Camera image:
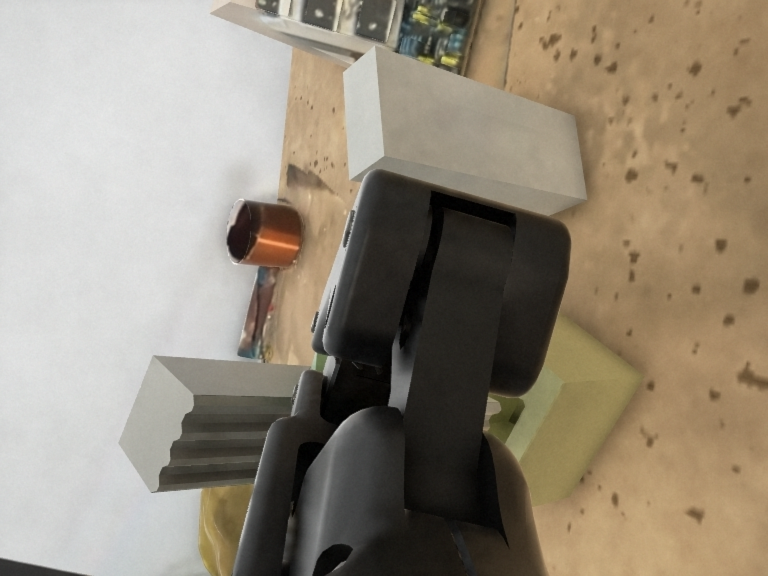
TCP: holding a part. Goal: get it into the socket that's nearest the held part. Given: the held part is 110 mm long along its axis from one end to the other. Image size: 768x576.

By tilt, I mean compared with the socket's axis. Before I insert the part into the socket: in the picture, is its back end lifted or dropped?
Lifted
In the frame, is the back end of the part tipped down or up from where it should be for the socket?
up
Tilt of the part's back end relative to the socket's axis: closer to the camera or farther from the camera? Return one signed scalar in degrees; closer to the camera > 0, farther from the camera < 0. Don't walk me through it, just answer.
7.7
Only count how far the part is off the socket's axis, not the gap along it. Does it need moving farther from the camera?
Yes.
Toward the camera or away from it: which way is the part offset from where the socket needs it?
Toward
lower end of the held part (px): [453, 421]
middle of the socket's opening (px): [483, 417]
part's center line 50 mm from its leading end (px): [347, 422]
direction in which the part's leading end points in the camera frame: [0.73, 0.15, 0.66]
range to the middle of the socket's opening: 23.9 cm
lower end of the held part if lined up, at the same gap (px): [440, 422]
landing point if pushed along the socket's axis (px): [496, 415]
